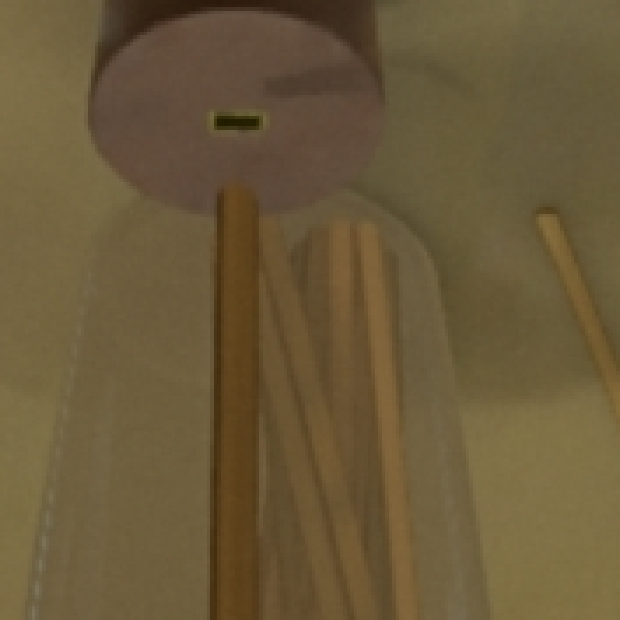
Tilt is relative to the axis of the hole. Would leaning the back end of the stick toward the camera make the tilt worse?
No
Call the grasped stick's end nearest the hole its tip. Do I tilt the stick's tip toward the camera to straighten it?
No.
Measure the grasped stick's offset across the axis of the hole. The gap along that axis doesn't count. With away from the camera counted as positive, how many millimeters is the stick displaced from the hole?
-4 mm
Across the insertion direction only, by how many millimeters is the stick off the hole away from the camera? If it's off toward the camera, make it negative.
-4 mm
